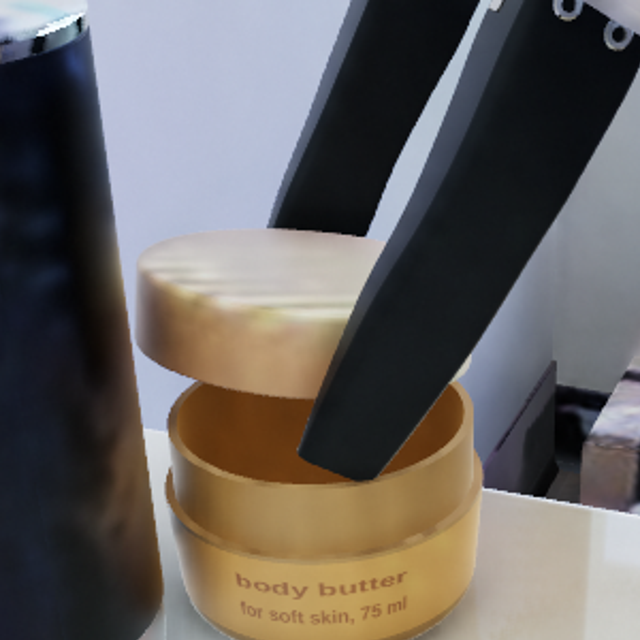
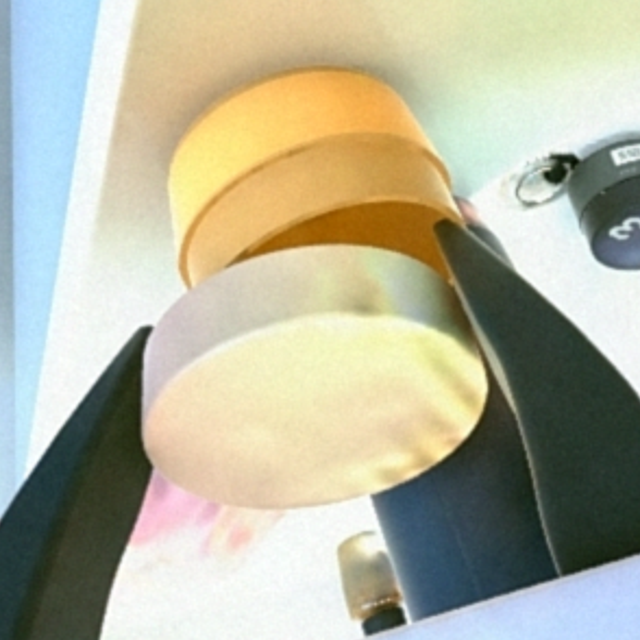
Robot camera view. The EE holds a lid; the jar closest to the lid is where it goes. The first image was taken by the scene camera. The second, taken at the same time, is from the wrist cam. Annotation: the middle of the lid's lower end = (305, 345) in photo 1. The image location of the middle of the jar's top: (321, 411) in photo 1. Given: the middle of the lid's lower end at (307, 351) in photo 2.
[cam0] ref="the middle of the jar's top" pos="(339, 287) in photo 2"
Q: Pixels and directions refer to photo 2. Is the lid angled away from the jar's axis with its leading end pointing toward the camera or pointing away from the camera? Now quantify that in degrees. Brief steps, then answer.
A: Leading end at (307, 351)
10 mm back along its center line: (314, 392)
If it were straight, that would be at (321, 393)
The difference has a component of 2.5 px toward the camera
At about 2.04 px/mm, that's 2.5 / 2.04 = 1.2 mm
Its rear end leans asin(1.2 / 10) = 7° that way, so its leading end points away from the camera
=> away, 7°

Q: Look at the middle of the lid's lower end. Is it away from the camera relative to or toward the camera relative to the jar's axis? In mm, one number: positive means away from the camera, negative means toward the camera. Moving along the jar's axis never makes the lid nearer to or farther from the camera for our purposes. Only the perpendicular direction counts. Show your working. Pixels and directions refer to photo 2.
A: Photo 2: leading end at (307, 351), jar at (339, 287)
Photo 1: leading end at (305, 345), jar at (321, 411)
Let g be the gap along the axis, d the offset away from photo 2's camera, and s the offset to the right in photo 2
s ≈ -11.4 mm
In photo 2 it looks 10.2 mm out along the axis: 0.87 g + 0.49 d + 0.02 s = 10.2
In photo 1 it looks -2.7 mm across the axis (right is positive): -1.0 d + 0.01 s = -2.7
Solving: g = 10.5 mm, d = 2.6 mm
=> 2.6

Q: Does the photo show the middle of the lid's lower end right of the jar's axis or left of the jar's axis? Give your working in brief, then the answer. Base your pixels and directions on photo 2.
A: Leading end at (307, 351), jar at (339, 287)
Gap along the axis ≈ 10.5 mm
Pushed straight on, it lands at (295, 310)
Its miss has a component of 49.3 px left
Scale that way ≈ 4.33 px/mm
Offset = 49.3 / 4.33 = 11.4 mm
=> left

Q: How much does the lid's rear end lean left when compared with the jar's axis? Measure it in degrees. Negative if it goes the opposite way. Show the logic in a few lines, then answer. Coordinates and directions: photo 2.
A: Leading end at (307, 351)
10 mm back along its center line: (314, 392)
If it were straight, that would be at (321, 393)
The difference has a component of 6.3 px left
At about 4.7 px/mm, that's 6.3 / 4.7 = 1.3 mm
Its rear end leans asin(1.3 / 10) = 7° that way, so its leading end points right
=> 7

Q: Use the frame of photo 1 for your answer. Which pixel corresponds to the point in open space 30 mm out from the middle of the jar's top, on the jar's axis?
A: (313, 281)

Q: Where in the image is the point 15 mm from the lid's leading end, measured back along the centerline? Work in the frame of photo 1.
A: (309, 278)

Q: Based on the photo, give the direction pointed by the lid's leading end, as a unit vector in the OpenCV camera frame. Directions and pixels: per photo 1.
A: [-0.11, 0.92, 0.39]

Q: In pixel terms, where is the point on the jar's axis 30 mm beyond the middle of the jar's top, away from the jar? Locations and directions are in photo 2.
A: (384, 412)

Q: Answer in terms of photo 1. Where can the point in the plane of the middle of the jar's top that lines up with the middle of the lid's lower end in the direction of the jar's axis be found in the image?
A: (307, 388)
